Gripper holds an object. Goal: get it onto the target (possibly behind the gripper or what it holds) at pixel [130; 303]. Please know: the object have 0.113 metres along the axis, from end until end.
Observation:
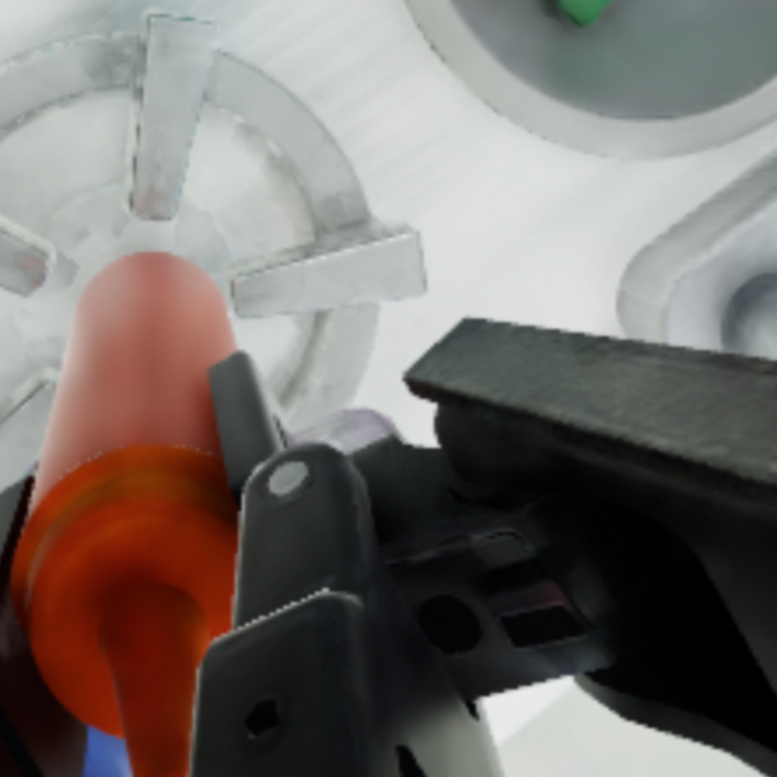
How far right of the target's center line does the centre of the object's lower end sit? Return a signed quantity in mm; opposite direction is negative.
2.9
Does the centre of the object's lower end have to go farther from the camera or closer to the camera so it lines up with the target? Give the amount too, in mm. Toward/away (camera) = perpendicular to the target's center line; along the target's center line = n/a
Closer, 1.1 mm
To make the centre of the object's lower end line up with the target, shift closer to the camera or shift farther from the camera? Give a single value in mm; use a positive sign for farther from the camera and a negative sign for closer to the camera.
-1.1
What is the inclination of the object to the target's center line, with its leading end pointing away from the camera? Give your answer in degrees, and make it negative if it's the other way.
3
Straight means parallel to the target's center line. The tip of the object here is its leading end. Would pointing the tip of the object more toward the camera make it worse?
No
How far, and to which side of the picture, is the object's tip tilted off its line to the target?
6° to the right
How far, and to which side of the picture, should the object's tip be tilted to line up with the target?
6° to the left
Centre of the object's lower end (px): (150, 326)
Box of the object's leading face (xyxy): [72, 249, 229, 403]
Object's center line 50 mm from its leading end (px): (153, 440)
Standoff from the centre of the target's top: 15.1 mm
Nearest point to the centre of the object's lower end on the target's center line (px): (137, 326)
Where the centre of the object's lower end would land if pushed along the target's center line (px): (143, 303)
